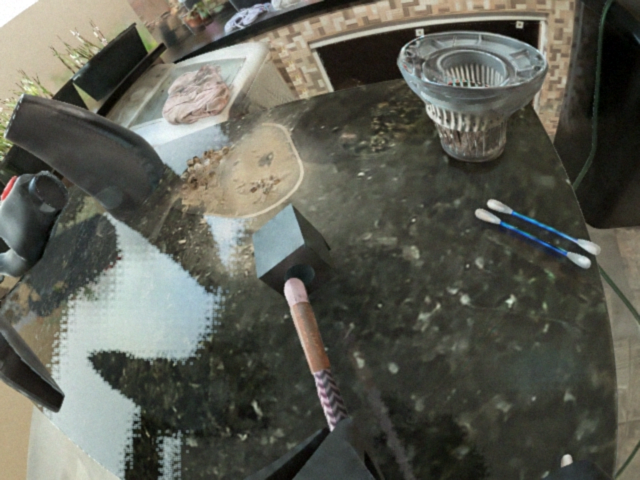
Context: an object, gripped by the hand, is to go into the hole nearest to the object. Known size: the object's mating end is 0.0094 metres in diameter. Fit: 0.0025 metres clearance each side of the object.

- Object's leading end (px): (291, 279)
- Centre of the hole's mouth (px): (299, 276)
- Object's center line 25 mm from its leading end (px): (306, 325)
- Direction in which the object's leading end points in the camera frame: [-0.30, -0.68, 0.67]
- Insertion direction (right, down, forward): [-0.24, -0.57, 0.79]
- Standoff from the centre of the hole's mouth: 3.6 mm
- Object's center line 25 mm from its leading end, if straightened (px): (302, 320)
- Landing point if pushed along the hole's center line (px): (290, 274)
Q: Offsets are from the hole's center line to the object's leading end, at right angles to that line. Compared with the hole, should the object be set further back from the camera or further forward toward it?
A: Further back
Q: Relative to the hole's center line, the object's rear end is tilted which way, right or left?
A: Right
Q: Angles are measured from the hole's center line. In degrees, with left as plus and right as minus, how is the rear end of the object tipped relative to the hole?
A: -2°
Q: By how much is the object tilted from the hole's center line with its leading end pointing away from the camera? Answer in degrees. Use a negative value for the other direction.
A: -10
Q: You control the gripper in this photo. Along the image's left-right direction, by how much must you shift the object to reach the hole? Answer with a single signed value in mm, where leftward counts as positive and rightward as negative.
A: -4.0 mm
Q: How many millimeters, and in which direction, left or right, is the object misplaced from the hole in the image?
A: 4.0 mm, left
